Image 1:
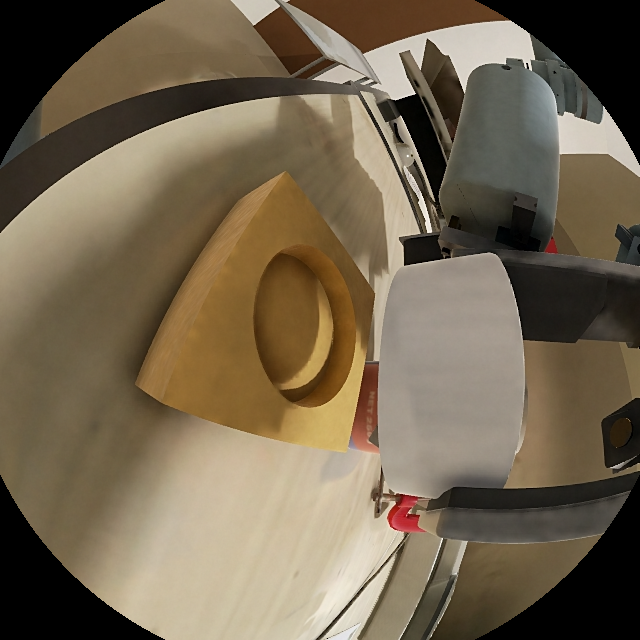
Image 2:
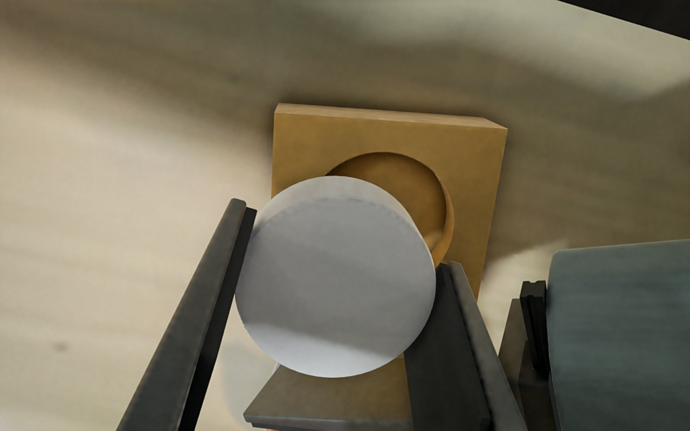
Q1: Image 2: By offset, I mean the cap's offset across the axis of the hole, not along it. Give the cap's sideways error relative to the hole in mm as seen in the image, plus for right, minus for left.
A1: -17.2 mm
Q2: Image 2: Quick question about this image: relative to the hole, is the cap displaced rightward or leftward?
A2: It's displaced leftward.
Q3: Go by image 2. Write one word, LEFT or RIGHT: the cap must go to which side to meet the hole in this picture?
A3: RIGHT
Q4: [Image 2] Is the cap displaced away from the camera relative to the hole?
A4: No
